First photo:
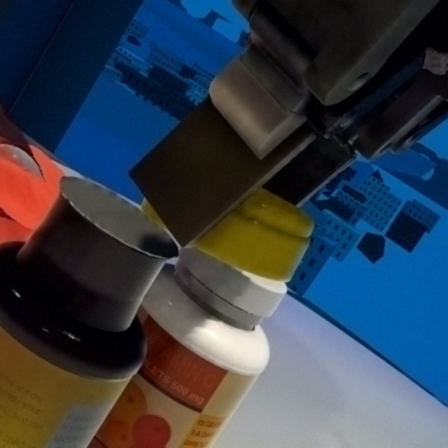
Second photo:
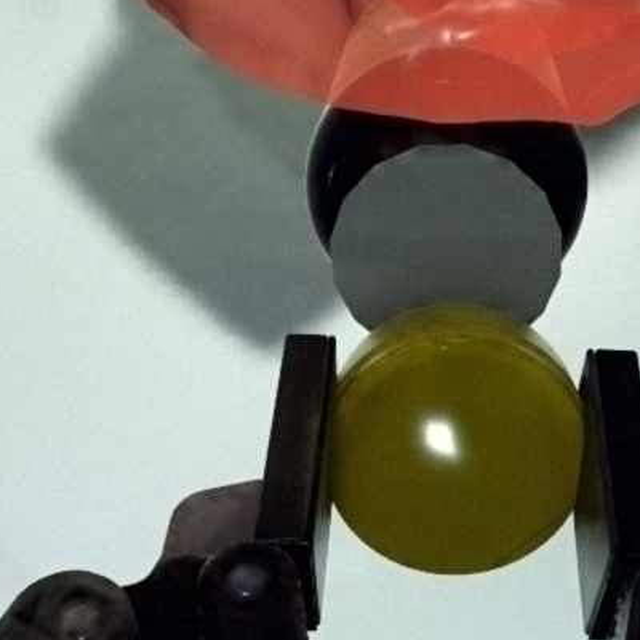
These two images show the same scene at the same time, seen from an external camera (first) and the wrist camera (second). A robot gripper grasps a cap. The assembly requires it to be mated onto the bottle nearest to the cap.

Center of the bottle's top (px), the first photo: [119, 215]
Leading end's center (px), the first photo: [214, 240]
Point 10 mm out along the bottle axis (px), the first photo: [139, 182]
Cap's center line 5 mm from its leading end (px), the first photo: [223, 222]
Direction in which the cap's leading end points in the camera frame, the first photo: [-0.42, 0.91, 0.03]
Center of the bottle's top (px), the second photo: [446, 258]
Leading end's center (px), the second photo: [453, 422]
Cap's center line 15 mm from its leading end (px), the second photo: [456, 465]
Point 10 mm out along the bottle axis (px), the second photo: [446, 286]
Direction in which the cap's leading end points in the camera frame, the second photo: [-0.01, -0.42, 0.91]
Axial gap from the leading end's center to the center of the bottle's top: 9 mm
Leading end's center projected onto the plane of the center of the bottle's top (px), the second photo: [453, 391]
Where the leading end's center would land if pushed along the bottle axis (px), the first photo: [194, 272]

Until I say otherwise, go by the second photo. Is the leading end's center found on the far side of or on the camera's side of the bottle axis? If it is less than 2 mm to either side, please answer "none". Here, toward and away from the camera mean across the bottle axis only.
Far side

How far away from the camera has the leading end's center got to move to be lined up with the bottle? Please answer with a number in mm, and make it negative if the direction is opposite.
-24

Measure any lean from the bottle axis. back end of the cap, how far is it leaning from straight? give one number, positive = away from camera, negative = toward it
-8°

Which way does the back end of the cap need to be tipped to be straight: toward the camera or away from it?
The back end needs to be tipped away from the camera.

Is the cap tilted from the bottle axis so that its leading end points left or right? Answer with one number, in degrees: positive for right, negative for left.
-1

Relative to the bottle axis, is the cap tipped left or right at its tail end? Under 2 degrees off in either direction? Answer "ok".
ok
